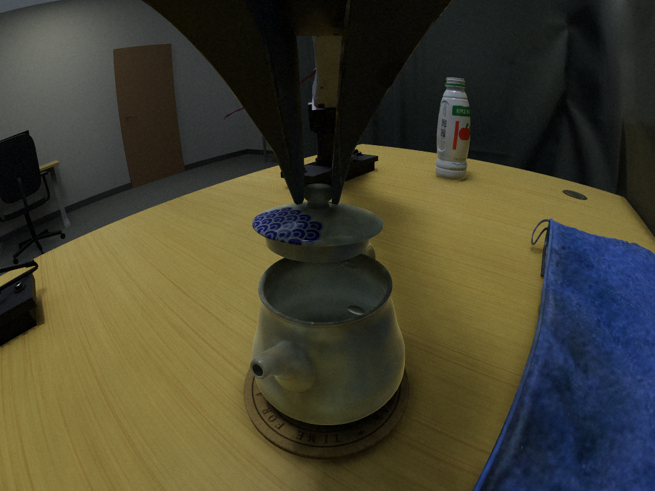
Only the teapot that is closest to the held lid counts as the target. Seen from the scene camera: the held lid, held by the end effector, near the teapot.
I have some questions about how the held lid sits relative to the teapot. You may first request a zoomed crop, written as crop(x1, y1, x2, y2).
crop(230, 150, 490, 410)
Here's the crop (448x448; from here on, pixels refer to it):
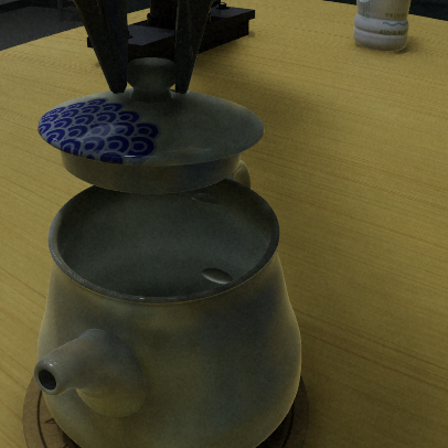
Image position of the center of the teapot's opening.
(163, 223)
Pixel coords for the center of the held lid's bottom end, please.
(150, 157)
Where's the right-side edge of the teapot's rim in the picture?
(270, 216)
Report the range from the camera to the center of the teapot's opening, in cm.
14.2 cm
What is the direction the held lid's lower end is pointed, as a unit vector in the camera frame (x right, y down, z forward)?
[-0.02, 0.93, 0.38]
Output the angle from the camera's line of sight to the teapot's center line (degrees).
56
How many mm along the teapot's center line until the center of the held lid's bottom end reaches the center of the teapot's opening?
11 mm
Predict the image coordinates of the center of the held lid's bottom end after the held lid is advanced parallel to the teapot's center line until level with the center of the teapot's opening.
(152, 189)
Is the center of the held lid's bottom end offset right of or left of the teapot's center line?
left
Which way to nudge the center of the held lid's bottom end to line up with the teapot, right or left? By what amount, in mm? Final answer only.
3 mm right
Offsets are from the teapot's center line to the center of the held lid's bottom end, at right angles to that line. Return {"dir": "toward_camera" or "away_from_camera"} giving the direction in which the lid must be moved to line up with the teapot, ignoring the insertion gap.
{"dir": "toward_camera"}
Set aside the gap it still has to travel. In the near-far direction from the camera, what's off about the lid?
It's too far from the camera.
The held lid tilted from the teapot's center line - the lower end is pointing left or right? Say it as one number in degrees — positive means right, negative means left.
-3
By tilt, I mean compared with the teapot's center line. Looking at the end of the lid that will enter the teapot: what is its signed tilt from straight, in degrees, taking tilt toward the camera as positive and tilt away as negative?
5°
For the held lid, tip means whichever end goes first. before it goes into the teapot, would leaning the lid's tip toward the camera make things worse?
yes
